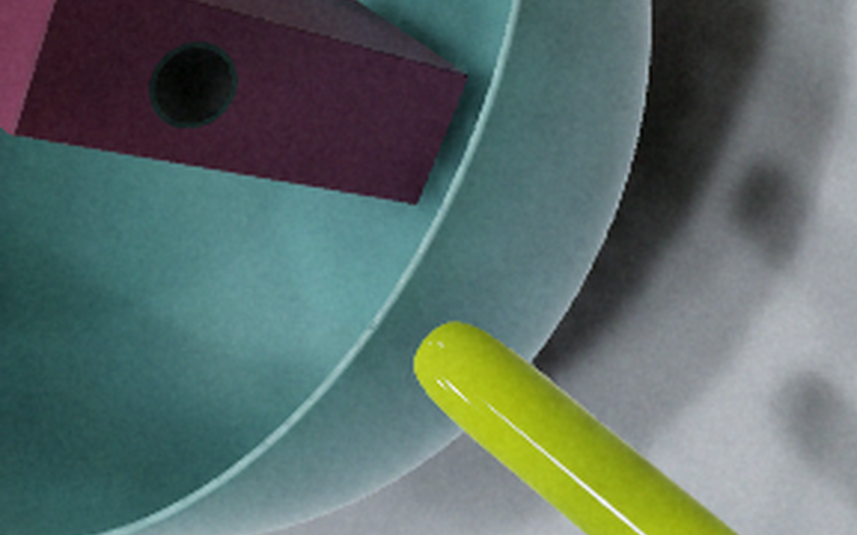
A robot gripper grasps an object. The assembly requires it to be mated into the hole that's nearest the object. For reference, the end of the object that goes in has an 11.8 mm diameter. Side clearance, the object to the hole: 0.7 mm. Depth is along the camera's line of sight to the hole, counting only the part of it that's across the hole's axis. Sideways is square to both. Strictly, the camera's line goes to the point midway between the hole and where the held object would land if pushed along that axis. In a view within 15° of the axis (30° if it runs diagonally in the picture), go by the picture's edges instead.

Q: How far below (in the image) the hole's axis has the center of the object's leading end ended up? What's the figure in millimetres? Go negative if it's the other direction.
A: 6.2
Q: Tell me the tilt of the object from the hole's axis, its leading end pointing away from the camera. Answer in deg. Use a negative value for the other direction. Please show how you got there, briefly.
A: If it were straight, the object would be seen about 47° from end-on
It's seen about 62° from end-on
Its tail end leans 62 - 47 = 15° away from the camera, so its leading end points toward the camera
Answer: -15
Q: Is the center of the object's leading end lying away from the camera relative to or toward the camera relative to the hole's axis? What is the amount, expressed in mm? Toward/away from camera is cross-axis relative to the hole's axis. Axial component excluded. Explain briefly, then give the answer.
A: Leading end at (435, 345), hole at (194, 86)
Gap along the axis ≈ 84.7 mm
Pushed straight in, it lands at (135, 87)
Its miss has a component of 42.2 px toward the camera
Scale that way ≈ 5.63 px/mm
Offset = 42.2 / 5.63 = 7.5 mm
Answer: toward, 7.5 mm
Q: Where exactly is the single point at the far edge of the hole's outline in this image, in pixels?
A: (220, 109)
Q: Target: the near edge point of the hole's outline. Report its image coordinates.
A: (166, 61)
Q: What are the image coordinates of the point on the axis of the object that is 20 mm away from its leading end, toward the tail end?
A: (547, 438)
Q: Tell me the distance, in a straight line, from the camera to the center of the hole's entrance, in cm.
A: 26.3 cm
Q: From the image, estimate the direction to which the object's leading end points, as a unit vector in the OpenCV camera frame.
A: [-0.76, -0.58, 0.30]
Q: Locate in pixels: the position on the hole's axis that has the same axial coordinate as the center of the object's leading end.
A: (496, 335)
